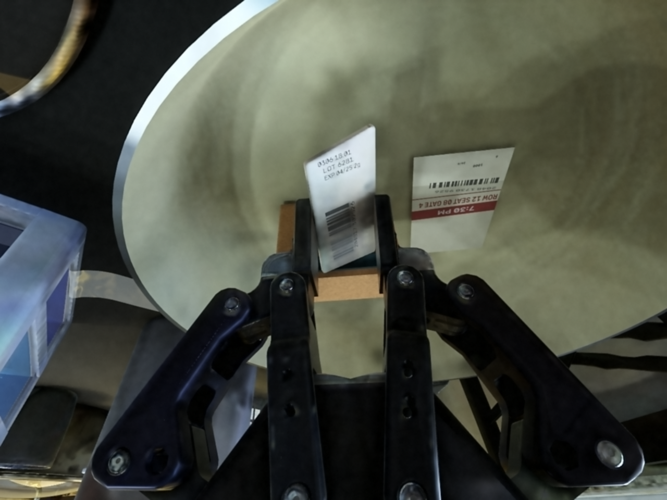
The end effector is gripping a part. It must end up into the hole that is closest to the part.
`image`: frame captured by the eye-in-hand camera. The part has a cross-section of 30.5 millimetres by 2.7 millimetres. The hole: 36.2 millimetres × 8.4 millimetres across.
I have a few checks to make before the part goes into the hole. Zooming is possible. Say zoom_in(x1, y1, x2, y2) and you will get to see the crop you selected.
zoom_in(200, 90, 420, 310)
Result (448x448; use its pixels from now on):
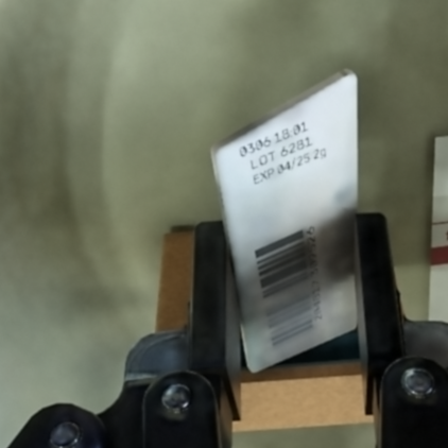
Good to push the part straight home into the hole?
No. Turn the part 24 deg clockwise, as seen from its tail end. Then push it straight in.
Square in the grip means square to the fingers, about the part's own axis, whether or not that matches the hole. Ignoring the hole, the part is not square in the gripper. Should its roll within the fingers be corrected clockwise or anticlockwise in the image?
Clockwise
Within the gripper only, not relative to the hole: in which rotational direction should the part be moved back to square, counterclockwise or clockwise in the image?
Clockwise
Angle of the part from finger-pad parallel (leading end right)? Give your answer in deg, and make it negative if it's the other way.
0
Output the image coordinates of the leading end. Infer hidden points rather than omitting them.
(303,348)
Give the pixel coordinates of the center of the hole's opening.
(306,349)
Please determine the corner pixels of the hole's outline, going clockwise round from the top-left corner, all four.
(235,341), (374,331), (379,357), (235,368)
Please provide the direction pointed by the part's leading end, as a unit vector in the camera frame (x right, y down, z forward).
[0.07, 0.63, 0.77]
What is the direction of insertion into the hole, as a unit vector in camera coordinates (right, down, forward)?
[0.06, 0.64, 0.77]
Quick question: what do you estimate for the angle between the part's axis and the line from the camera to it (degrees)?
37 deg
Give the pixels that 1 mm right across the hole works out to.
3.9
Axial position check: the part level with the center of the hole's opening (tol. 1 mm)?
yes
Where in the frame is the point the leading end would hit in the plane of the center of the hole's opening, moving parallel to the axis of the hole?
(303,350)
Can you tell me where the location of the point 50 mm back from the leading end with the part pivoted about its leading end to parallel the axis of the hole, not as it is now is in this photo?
(298,191)
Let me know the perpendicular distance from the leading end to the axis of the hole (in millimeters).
0.7 mm
